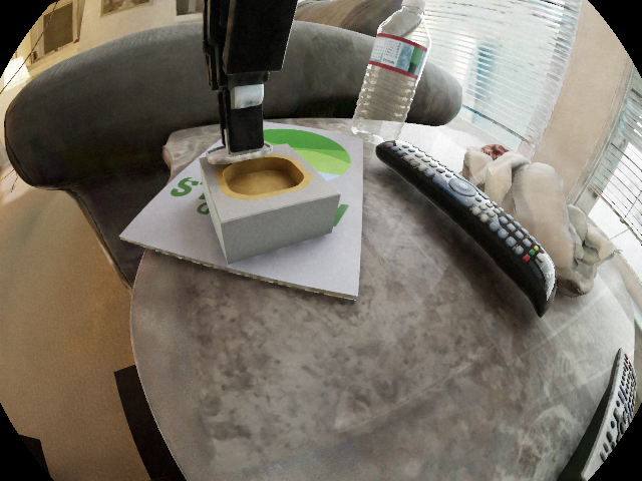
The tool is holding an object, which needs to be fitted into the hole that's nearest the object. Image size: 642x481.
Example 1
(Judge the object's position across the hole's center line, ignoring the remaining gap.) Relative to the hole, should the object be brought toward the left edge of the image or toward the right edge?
It should be brought toward the right edge.
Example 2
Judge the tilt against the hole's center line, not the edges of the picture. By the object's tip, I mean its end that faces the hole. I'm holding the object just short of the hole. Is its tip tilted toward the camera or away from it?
Toward the camera.
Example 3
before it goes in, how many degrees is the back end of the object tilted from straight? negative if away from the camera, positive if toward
-10°
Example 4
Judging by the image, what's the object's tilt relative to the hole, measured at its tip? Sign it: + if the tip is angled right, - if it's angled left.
5°
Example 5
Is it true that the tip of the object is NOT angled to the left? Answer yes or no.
yes
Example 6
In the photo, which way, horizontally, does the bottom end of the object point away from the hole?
Right
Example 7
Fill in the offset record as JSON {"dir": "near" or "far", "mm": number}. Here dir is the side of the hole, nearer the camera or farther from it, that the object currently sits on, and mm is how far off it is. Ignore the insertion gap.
{"dir": "far", "mm": 15}
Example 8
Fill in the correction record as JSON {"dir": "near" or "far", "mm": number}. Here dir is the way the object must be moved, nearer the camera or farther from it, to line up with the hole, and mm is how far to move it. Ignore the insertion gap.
{"dir": "near", "mm": 15}
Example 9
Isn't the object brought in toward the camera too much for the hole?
No
